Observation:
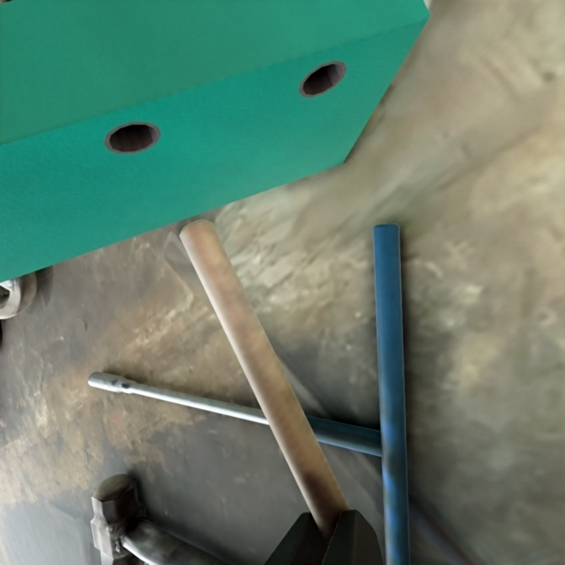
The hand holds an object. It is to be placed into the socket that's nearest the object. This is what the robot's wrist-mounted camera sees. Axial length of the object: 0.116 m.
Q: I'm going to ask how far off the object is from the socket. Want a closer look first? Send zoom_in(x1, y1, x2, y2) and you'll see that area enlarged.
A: zoom_in(0, 50, 340, 390)
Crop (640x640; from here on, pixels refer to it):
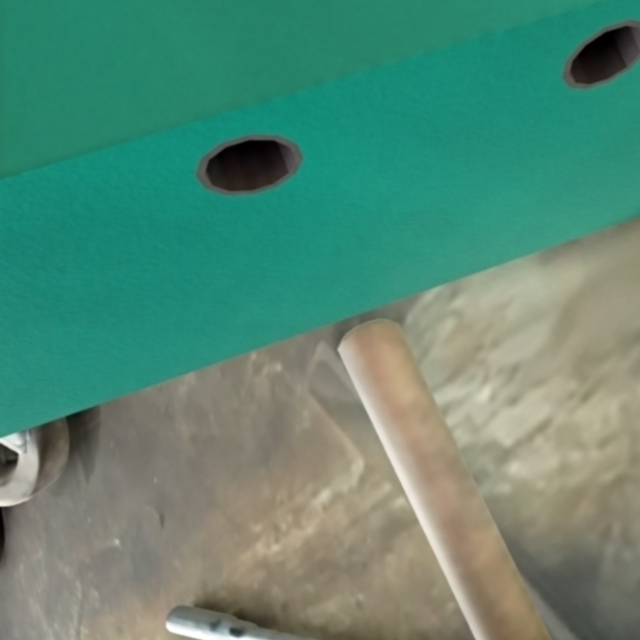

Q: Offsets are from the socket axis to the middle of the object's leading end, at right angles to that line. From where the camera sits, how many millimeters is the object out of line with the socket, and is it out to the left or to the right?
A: 7 mm, to the right

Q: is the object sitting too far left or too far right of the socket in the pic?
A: too far right

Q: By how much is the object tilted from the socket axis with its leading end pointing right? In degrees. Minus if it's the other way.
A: -4

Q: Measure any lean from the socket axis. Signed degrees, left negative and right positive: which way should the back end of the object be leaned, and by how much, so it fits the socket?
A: -4°
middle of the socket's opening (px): (251, 166)
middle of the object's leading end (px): (365, 330)
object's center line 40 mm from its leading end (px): (480, 569)
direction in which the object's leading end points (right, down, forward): [-0.44, -0.89, 0.07]
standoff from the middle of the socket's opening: 30 mm
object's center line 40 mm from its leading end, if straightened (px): (461, 578)
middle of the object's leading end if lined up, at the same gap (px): (319, 346)
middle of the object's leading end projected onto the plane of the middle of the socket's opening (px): (296, 152)
